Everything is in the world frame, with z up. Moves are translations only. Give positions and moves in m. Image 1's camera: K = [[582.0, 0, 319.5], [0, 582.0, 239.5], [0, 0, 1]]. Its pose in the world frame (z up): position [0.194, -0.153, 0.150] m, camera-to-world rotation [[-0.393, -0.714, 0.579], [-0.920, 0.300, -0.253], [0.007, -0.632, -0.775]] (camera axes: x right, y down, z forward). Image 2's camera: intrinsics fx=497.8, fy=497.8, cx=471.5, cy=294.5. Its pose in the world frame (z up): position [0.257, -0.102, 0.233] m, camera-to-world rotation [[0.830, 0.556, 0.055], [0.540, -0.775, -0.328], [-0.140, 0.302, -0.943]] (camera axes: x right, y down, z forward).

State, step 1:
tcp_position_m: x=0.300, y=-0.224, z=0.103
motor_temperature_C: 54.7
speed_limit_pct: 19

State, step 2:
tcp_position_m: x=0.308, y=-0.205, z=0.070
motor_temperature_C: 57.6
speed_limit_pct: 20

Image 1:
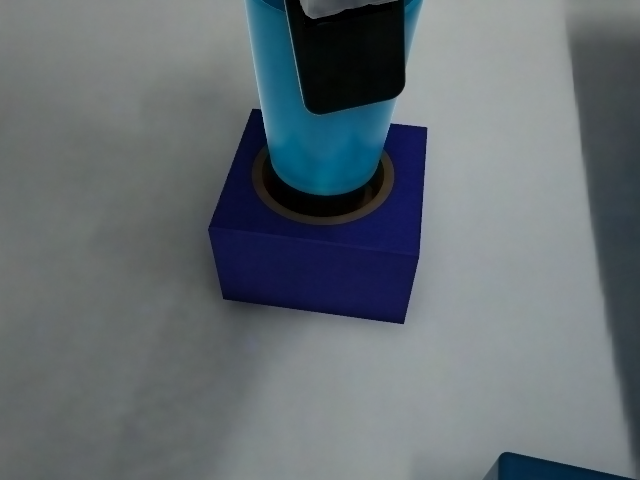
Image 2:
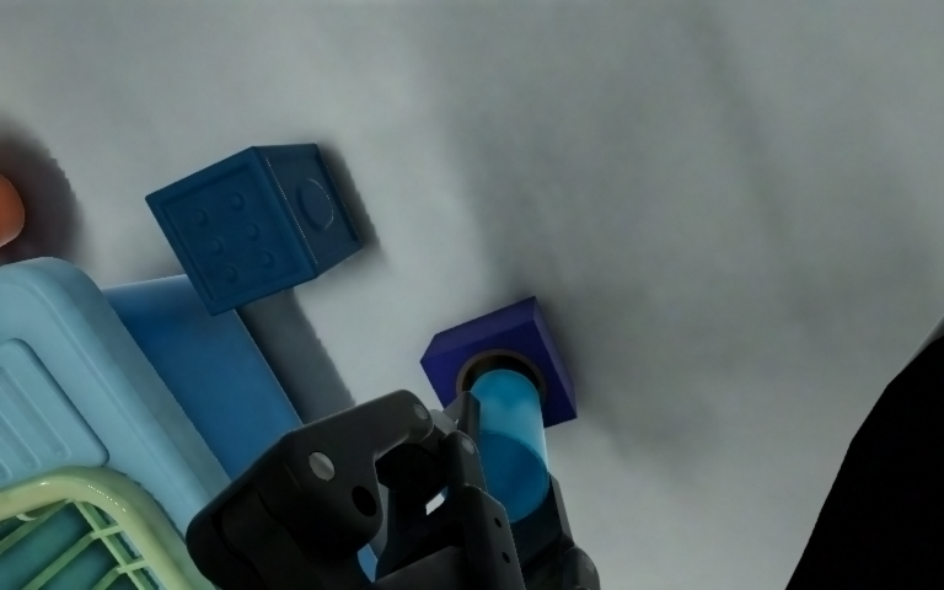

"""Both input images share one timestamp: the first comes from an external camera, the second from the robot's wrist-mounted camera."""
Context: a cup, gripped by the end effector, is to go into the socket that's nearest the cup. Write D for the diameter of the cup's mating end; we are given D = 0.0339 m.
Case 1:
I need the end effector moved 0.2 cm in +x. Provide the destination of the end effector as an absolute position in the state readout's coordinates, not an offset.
x=0.310, y=-0.205, z=0.070
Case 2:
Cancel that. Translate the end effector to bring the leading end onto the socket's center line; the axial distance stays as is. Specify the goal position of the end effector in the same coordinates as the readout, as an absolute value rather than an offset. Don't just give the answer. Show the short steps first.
Now at x=0.308, y=-0.205, z=0.070
Move by x=-0.003, y=0.002, z=0.000
x: 0.308 - 0.003 = 0.305
y: -0.205 + 0.002 = -0.203
z: 0.070 + 0.000 = 0.070
Answer: x=0.305, y=-0.203, z=0.070
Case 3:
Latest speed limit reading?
20%
